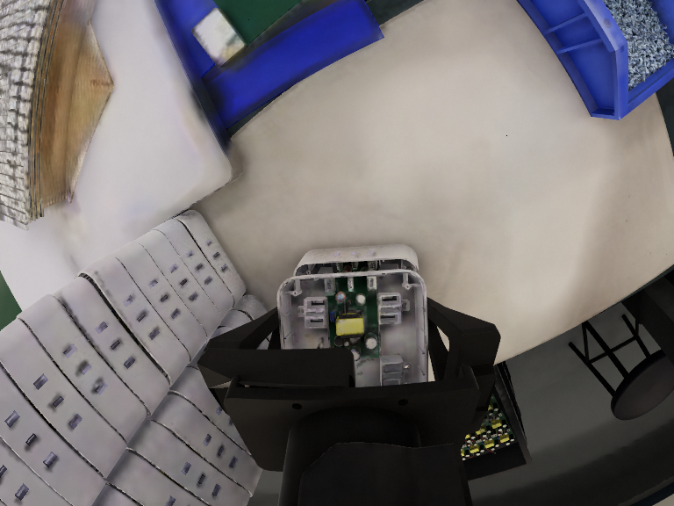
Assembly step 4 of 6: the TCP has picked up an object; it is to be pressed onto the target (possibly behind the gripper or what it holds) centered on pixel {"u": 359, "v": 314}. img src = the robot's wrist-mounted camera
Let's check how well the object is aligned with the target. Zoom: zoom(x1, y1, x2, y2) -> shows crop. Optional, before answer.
zoom(190, 150, 450, 410)
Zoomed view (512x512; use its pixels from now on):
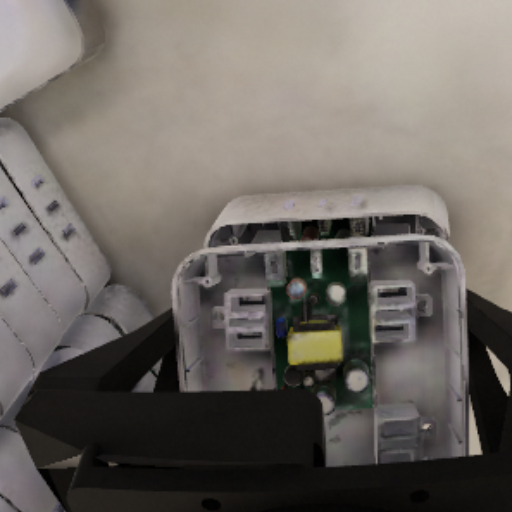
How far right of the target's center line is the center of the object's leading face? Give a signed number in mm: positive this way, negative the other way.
0.8
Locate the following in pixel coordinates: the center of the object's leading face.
(324, 371)
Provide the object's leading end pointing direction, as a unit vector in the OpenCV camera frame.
[0.07, 0.03, 1.00]
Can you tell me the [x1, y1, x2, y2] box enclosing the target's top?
[195, 207, 454, 410]
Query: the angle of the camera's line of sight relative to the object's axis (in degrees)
13.7 degrees
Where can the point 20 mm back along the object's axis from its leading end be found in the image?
(323, 386)
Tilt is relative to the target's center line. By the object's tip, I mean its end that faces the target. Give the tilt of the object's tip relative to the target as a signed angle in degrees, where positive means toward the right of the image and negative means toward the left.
-1.9°
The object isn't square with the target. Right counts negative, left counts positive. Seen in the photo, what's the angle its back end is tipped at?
-1.9°
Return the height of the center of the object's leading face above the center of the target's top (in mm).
29.9 mm
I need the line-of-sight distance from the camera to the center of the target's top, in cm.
25.2 cm
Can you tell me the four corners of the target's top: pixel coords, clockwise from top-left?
(195, 221), (449, 207), (454, 409), (242, 410)
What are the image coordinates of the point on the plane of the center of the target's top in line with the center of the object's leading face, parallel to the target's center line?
(335, 323)
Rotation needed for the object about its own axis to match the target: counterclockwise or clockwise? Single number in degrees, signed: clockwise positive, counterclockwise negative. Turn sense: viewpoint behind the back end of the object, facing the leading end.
-1.6
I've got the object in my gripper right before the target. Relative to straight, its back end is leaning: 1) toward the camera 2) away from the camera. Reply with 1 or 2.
1
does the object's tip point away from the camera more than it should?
yes
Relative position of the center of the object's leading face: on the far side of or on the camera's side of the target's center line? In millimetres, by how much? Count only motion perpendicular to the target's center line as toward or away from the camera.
camera's side, 0.4 mm
